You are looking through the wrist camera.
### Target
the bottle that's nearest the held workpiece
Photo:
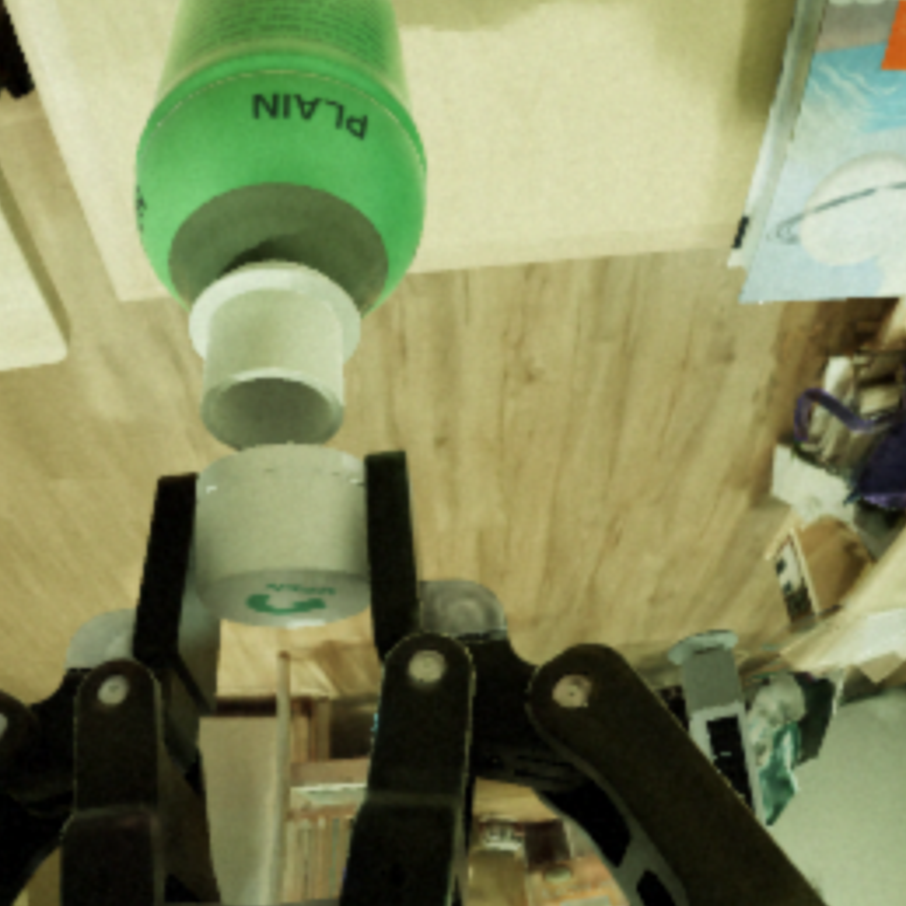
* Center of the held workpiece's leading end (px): [285, 487]
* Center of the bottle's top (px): [272, 416]
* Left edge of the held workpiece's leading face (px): [195, 488]
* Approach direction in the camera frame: [0.03, -0.74, 0.67]
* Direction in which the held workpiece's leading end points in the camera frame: [-0.02, -0.80, 0.60]
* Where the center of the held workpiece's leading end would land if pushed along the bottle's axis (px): [286, 434]

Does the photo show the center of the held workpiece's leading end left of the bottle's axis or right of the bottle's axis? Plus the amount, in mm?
Right, 3 mm

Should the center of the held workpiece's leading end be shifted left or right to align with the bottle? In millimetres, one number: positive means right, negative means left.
-3

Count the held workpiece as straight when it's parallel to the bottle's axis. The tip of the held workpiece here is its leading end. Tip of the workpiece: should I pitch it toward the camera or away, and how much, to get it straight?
Away, 6°

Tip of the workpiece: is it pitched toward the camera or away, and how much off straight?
Toward, 6°

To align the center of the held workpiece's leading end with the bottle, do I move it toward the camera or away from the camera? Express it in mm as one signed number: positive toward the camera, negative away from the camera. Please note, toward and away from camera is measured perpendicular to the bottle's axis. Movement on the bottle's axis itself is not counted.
5

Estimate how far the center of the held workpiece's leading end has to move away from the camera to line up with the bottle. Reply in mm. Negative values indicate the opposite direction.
-5
